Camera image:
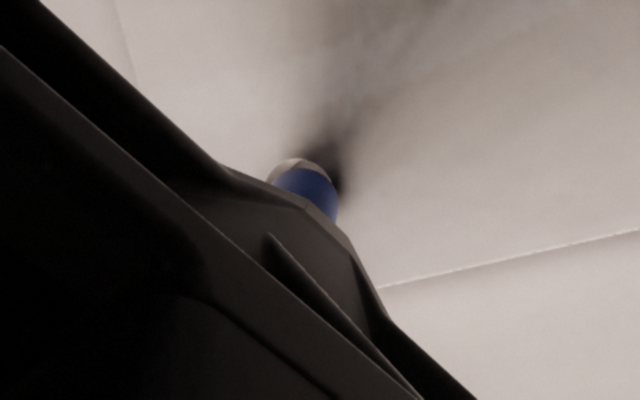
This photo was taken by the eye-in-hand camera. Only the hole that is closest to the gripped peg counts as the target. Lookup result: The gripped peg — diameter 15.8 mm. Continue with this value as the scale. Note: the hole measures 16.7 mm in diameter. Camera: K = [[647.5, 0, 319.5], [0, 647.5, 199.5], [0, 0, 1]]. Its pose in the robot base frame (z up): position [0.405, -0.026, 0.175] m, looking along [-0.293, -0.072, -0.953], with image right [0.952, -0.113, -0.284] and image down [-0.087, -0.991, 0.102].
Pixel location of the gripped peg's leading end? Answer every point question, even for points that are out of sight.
[302, 202]

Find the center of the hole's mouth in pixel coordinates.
[298, 196]

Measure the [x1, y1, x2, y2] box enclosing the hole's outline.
[263, 159, 333, 233]

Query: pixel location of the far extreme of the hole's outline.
[264, 206]

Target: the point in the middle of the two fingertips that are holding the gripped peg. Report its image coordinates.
[283, 249]

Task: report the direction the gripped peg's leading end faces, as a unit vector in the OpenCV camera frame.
[0.08, -0.36, 0.93]

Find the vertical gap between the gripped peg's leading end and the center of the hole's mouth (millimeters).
5.3 mm

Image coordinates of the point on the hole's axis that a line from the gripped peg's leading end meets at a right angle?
[290, 198]

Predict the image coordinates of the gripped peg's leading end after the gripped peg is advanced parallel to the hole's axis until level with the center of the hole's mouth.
[309, 199]

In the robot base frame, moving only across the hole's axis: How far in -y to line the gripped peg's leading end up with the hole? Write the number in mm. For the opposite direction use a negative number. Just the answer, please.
-1.0

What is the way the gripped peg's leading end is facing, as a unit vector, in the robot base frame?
[-0.16, 0.28, -0.95]

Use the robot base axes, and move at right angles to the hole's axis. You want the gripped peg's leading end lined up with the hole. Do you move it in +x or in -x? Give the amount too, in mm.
-x, 2.7 mm

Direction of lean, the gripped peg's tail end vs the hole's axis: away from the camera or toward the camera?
toward

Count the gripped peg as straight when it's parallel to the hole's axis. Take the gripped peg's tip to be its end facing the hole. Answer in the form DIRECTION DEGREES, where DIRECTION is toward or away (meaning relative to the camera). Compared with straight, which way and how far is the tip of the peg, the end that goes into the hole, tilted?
away 6

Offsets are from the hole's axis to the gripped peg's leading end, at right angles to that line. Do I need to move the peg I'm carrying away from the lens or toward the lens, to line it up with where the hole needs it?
I need to move it away from the lens.

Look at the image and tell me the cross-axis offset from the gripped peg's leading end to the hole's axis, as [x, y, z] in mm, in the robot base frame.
[-2.7, 1.0, 0.0]
